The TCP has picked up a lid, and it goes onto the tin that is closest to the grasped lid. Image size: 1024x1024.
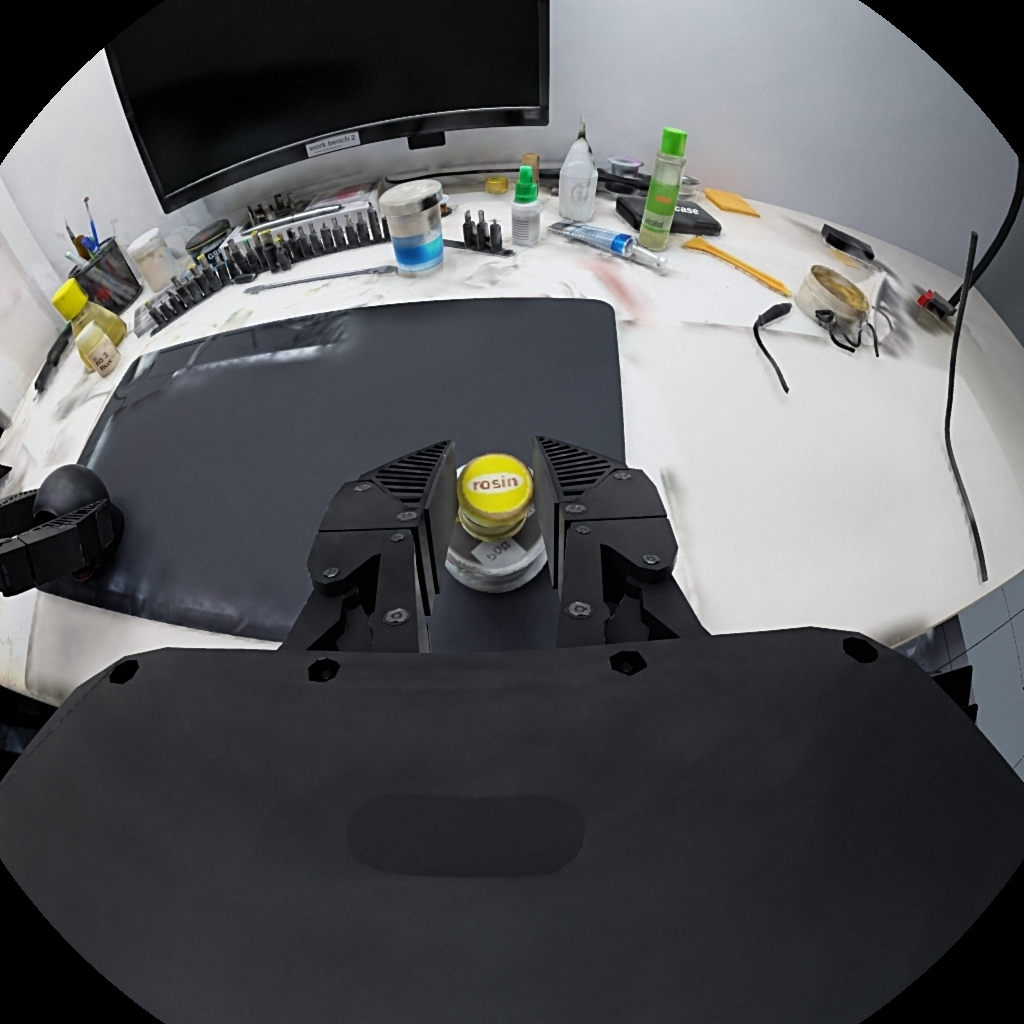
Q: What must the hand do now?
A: Shift the lid 2.1 mm left and 2.8 mm to the far side. Then guide it straight on.

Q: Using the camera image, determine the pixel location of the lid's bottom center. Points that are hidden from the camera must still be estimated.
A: (496, 493)

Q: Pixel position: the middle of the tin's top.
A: (491, 498)

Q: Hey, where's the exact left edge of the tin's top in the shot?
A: (459, 502)

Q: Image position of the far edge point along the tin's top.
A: (488, 471)

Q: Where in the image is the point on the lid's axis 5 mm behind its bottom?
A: (495, 487)

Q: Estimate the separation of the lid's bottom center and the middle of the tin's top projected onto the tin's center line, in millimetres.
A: 8.7 mm

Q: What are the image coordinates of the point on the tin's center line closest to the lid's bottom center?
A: (489, 488)

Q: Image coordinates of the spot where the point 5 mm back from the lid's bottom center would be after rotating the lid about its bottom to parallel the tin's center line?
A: (495, 487)
